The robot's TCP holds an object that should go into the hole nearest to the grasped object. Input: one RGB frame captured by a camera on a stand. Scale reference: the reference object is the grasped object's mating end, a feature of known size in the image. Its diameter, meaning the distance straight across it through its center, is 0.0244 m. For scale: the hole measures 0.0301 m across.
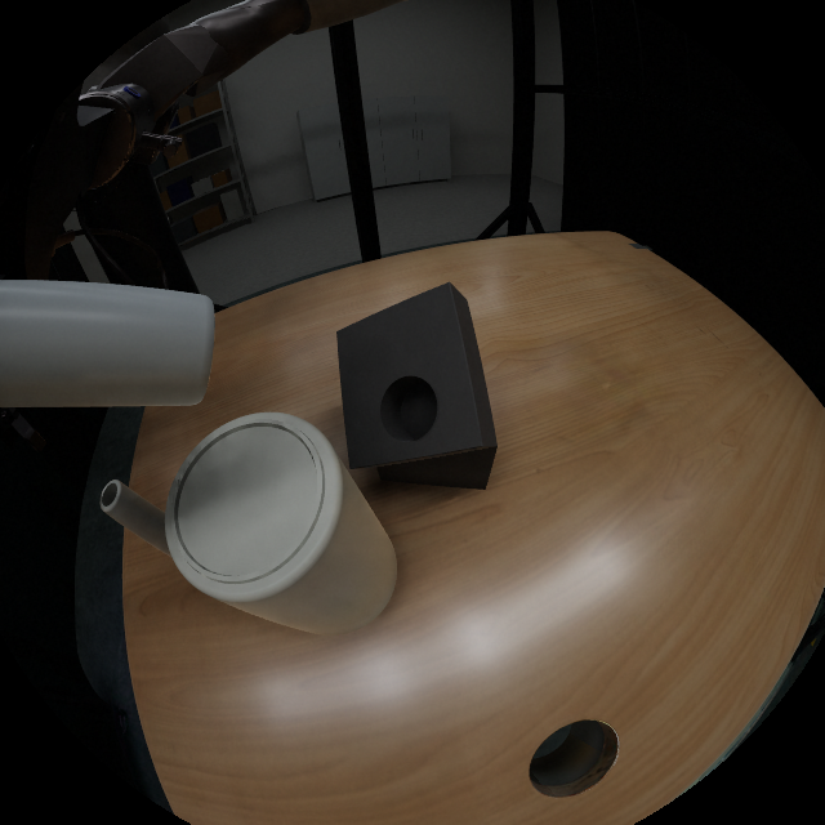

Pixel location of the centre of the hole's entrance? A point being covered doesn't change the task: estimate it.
(407, 408)
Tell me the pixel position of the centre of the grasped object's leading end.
(202, 350)
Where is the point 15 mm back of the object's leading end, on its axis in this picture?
(139, 346)
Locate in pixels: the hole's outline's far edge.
(381, 402)
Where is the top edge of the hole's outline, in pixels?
(414, 376)
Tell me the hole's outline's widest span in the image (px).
66
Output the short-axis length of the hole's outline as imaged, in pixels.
56
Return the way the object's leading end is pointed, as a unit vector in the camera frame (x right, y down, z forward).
[0.64, -0.02, 0.77]
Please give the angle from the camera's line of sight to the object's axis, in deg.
77
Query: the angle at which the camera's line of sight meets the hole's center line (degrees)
32
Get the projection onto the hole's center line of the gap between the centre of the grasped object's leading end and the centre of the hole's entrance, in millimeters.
97.2
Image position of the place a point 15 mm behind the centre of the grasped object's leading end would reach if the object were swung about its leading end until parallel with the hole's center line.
(141, 336)
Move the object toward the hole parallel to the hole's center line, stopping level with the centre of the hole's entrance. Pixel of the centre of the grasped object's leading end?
(418, 401)
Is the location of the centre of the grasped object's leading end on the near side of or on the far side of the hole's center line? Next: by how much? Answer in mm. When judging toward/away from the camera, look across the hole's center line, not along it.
4.6 mm to the near side
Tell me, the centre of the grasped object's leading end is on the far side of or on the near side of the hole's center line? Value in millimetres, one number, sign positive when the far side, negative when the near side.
-4.6
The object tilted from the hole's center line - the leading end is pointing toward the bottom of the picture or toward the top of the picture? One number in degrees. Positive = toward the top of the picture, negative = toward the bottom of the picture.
8
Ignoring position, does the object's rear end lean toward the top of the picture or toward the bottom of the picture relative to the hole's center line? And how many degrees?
8 degrees down
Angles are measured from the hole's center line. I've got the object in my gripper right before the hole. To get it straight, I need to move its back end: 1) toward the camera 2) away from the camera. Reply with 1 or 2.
1
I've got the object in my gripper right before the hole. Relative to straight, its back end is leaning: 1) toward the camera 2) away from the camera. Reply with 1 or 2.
2
